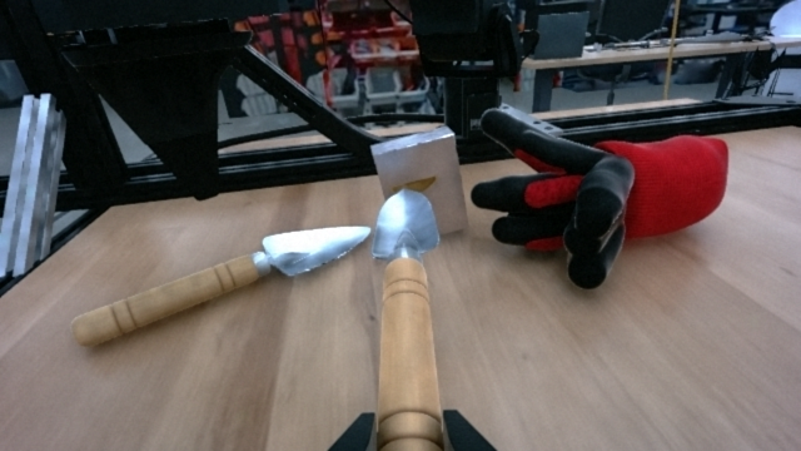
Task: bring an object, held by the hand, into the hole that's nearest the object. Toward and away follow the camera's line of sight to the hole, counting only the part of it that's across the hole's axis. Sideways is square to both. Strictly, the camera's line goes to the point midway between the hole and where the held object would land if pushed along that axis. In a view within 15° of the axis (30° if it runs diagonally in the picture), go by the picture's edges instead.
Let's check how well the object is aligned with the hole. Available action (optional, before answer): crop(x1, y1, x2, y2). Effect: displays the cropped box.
crop(360, 140, 490, 270)
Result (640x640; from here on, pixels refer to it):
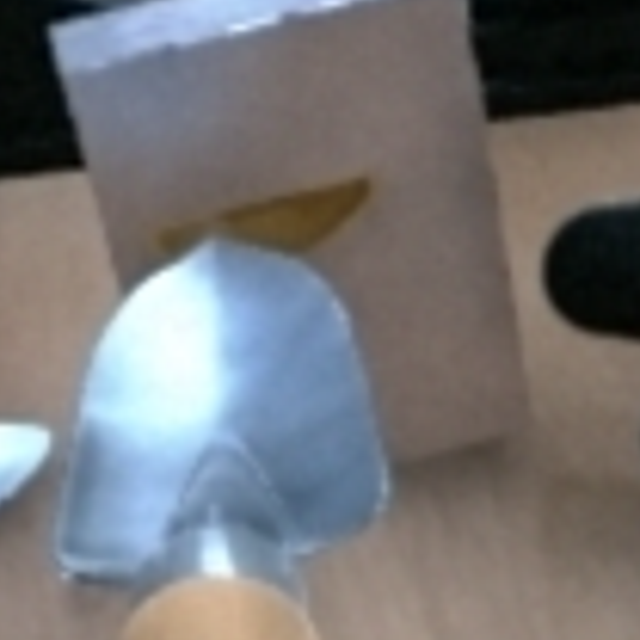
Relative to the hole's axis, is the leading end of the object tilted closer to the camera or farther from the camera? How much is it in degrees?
1 degree closer
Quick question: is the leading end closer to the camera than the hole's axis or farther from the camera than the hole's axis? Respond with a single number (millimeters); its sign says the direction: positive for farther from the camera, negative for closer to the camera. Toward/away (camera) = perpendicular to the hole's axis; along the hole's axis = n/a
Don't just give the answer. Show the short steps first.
Leading end at (215,239), hole at (269,233)
Gap along the axis ≈ 17.9 mm
Pushed straight in, it lands at (195,187)
Its miss has a component of 70.5 px closer to the camera
Scale that way ≈ 7.25 px/mm
Offset = 70.5 / 7.25 = 9.7 mm
Final answer: -9.7
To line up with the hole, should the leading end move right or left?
right
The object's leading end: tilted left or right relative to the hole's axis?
right
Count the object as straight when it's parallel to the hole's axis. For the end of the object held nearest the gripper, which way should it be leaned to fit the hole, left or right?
right
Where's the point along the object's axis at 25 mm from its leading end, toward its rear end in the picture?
(217,339)
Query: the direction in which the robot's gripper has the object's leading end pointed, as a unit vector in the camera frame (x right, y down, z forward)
[0.00, -0.51, 0.86]
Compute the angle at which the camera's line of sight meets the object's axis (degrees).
25
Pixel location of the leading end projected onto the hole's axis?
(293,287)
